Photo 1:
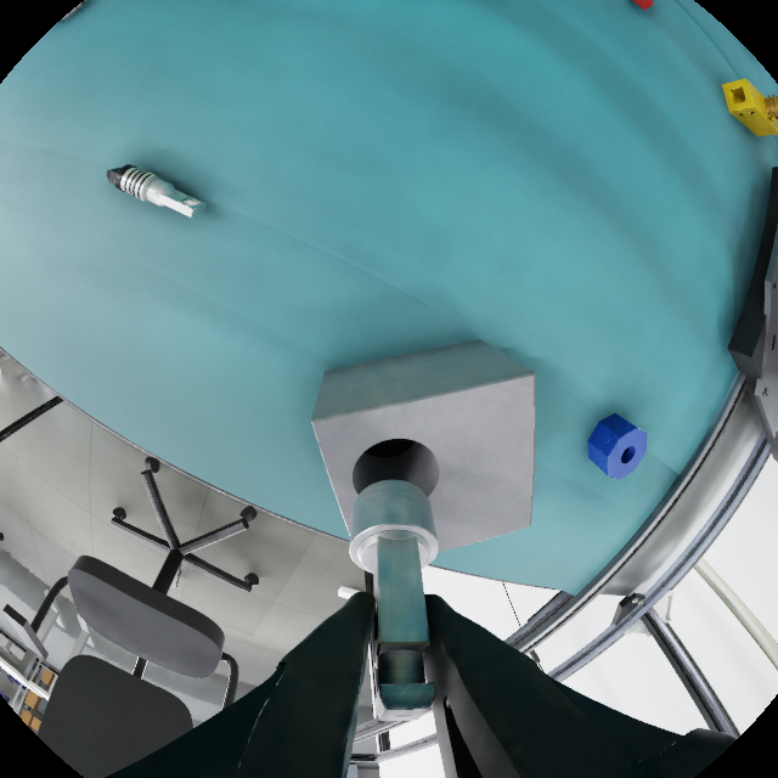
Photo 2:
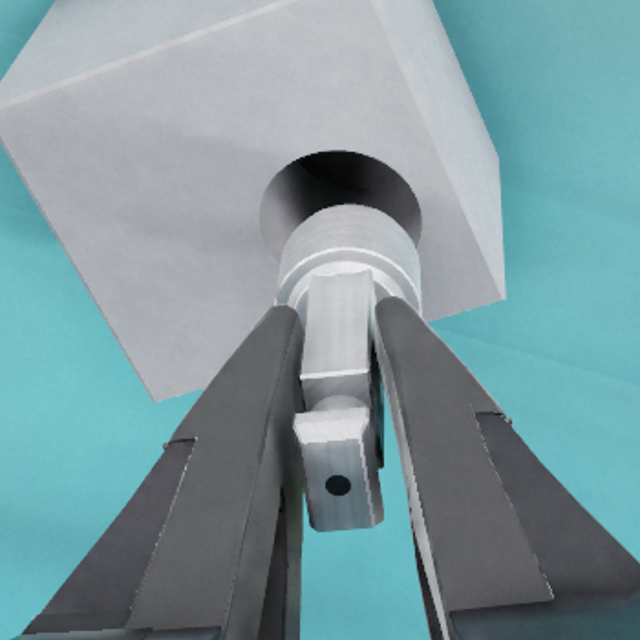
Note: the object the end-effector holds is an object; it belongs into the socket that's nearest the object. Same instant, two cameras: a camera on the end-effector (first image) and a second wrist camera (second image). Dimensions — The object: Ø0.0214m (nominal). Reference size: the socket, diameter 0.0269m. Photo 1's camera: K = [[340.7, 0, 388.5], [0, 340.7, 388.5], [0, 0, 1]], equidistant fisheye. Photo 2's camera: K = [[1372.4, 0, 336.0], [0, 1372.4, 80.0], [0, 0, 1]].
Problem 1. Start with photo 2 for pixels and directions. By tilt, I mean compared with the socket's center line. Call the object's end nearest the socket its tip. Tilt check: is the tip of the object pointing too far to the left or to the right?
left
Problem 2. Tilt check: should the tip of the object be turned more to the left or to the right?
right
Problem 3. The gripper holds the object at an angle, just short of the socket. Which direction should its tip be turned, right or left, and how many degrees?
Right, 1.9 degrees
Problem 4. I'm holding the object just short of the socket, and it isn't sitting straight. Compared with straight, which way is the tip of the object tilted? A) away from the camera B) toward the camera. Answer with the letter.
A
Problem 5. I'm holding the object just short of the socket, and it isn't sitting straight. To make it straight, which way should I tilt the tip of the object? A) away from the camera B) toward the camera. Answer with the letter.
B
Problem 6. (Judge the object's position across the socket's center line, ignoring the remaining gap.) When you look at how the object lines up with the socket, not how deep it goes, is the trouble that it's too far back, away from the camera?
No
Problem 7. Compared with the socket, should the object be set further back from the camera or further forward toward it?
Further back
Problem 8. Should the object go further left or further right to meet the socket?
left
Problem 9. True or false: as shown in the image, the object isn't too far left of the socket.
True
